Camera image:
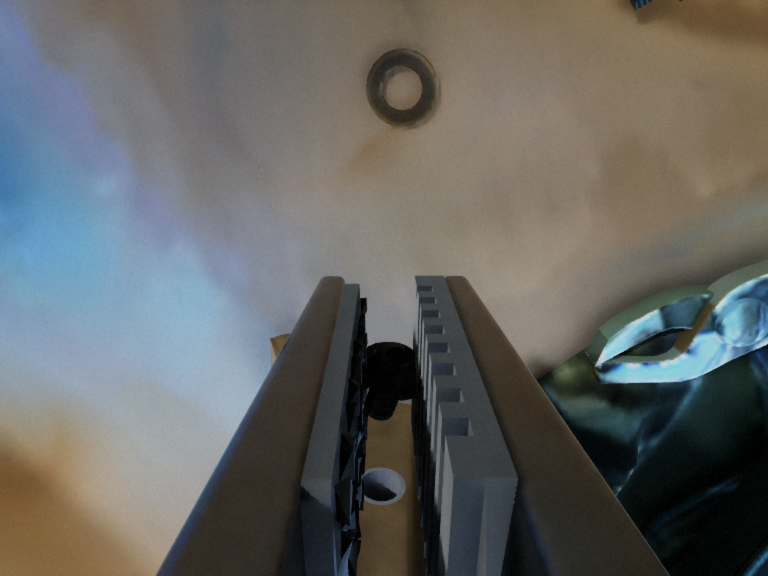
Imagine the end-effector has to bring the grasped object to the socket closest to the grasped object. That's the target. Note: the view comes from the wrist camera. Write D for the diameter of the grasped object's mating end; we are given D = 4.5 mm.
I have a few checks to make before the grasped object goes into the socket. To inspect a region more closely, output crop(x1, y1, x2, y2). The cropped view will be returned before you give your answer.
crop(240, 296, 520, 576)
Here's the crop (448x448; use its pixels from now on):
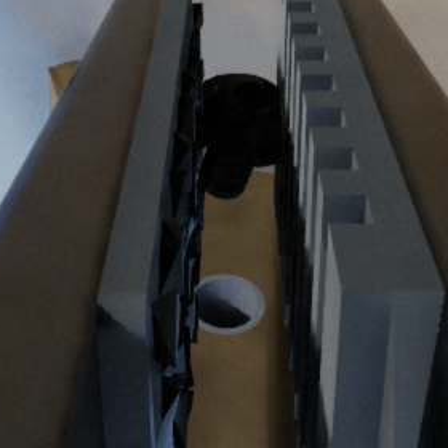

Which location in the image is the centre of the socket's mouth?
(224, 302)

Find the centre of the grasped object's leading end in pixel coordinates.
(221, 181)

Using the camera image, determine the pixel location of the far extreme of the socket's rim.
(225, 279)

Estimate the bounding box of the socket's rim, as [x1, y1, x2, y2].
[191, 279, 257, 328]

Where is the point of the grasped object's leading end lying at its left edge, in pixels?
(197, 176)

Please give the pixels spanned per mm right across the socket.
9.7

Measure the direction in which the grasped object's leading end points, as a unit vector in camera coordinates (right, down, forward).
[-0.25, 0.78, 0.58]

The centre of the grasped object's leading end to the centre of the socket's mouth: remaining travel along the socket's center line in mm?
15.9 mm

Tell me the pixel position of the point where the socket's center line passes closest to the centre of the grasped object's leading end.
(232, 170)

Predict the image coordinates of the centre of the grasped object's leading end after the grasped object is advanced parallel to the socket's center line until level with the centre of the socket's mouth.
(213, 315)

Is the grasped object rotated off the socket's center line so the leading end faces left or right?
left

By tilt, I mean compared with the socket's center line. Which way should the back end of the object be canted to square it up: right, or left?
It should be canted left.

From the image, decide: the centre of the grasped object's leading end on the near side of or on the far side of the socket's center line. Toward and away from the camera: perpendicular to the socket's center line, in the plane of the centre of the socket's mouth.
near side

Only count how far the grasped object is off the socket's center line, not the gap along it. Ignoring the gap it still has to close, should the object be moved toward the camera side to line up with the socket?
No

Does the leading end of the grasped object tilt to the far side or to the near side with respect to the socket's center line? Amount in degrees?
far side, 16°

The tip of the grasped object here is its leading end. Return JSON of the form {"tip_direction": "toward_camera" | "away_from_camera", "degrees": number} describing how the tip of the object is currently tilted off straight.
{"tip_direction": "away_from_camera", "degrees": 16}
